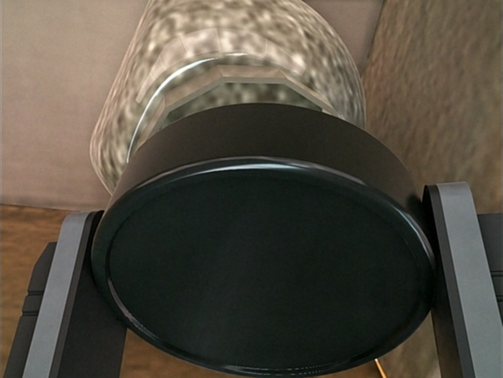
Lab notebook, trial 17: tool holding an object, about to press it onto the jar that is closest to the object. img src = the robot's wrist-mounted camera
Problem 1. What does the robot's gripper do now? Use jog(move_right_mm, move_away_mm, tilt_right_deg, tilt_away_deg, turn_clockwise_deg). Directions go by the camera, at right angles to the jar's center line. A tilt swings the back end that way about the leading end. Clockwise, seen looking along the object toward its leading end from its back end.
jog(-0.6, 0.0, 17, -11, 0)
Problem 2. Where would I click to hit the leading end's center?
(265, 232)
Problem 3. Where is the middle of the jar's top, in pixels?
(247, 187)
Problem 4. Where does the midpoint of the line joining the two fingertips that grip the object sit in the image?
(261, 221)
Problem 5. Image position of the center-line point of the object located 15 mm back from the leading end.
(260, 288)
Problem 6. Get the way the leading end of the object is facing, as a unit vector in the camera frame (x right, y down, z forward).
[0.08, -0.66, 0.75]
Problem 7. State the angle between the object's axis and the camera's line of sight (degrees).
47°
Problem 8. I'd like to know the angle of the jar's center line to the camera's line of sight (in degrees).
27°
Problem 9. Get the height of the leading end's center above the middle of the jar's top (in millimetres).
23.2 mm
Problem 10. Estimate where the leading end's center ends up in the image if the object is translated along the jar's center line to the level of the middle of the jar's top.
(250, 186)
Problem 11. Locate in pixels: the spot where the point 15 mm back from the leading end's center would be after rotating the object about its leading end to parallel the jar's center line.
(279, 273)
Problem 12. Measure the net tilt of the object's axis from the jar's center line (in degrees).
20°
